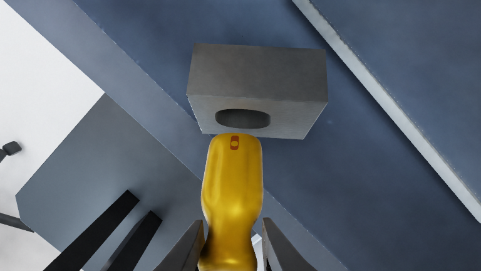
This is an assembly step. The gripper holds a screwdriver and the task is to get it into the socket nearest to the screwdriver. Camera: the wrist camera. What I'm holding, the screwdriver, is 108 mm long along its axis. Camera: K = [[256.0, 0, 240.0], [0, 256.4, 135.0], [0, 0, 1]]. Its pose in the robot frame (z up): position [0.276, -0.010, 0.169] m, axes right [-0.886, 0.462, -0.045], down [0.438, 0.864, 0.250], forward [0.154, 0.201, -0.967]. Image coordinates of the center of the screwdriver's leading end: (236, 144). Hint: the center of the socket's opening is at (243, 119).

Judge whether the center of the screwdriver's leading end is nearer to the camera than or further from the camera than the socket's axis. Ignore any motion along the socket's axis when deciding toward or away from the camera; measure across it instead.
further
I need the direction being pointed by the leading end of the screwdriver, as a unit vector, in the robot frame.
[-0.25, -0.48, -0.84]
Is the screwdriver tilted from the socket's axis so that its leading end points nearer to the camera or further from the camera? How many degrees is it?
further, 23°
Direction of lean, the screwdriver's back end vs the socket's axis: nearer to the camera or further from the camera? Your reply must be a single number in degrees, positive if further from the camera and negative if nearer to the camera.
-23
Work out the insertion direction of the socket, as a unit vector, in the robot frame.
[-0.42, -0.71, -0.57]
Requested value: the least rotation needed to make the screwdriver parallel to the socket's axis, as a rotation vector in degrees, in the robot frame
[-19, 12, -1]
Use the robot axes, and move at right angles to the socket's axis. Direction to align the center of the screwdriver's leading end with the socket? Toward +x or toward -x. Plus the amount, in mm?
-x, 5.3 mm
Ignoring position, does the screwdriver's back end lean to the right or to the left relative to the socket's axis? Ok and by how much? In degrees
0°
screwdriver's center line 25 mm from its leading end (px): (233, 185)
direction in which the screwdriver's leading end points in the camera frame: [0.04, -0.73, 0.68]
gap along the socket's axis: 10.2 mm
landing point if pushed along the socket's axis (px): (237, 126)
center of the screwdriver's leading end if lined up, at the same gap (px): (241, 138)
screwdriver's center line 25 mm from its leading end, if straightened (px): (232, 192)
